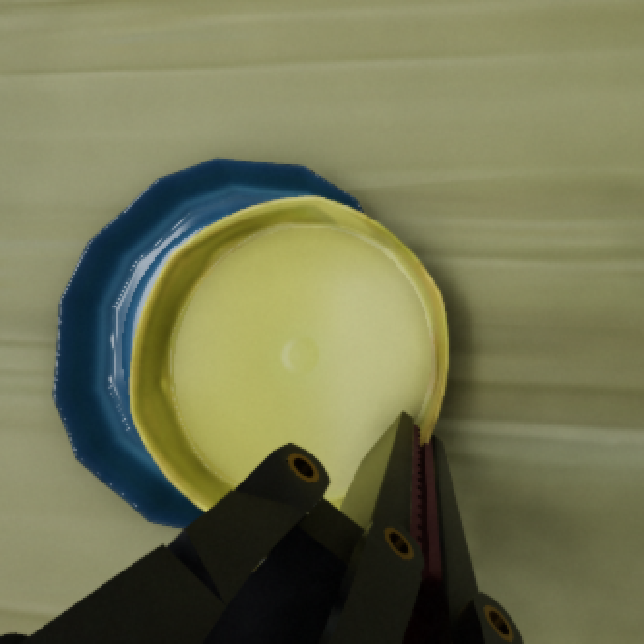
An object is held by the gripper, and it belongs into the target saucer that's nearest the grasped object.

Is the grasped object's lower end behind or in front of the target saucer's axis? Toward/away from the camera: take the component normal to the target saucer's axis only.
in front
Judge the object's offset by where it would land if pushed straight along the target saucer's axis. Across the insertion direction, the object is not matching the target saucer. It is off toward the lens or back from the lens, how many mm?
Toward the lens, 31.7 mm.
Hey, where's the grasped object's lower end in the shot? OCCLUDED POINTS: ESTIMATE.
(301, 355)
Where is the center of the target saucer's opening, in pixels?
(222, 331)
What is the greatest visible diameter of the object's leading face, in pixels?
283 px
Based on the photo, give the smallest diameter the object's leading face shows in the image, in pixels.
261 px
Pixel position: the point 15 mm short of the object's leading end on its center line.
(285, 354)
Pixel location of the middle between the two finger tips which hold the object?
(401, 456)
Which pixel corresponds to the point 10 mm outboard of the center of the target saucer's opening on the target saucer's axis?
(208, 329)
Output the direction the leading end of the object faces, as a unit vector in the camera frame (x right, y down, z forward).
[0.10, 0.18, 0.98]
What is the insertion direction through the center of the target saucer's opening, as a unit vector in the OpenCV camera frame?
[0.10, 0.18, 0.98]
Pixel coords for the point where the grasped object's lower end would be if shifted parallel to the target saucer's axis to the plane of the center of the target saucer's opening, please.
(302, 355)
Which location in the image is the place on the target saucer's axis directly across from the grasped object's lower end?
(222, 331)
